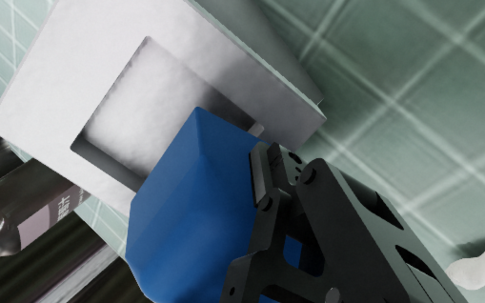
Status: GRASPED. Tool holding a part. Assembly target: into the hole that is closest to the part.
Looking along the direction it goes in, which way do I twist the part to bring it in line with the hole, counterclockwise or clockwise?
Twist it 6° clockwise.

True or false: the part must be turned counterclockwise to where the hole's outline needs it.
False

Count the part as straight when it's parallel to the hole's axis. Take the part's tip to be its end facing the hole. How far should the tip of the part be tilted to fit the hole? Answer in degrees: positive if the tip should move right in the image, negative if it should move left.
+6°

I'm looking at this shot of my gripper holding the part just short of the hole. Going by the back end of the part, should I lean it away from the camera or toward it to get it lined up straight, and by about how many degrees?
Toward the camera, 10°

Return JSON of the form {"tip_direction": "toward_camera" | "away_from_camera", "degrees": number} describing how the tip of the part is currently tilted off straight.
{"tip_direction": "toward_camera", "degrees": 10}

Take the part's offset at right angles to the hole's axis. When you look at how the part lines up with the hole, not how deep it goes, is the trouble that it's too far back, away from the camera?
Yes

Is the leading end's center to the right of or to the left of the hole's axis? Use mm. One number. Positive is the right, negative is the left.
27.7

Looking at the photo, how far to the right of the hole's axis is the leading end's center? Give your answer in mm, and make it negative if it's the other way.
27.7
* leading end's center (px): (217, 184)
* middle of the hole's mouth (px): (165, 138)
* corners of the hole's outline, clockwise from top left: (147, 34), (265, 128), (179, 221), (68, 148)
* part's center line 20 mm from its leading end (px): (221, 213)
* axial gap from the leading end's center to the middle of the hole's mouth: 9.1 mm
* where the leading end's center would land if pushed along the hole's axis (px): (217, 176)
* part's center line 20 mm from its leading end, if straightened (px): (218, 206)
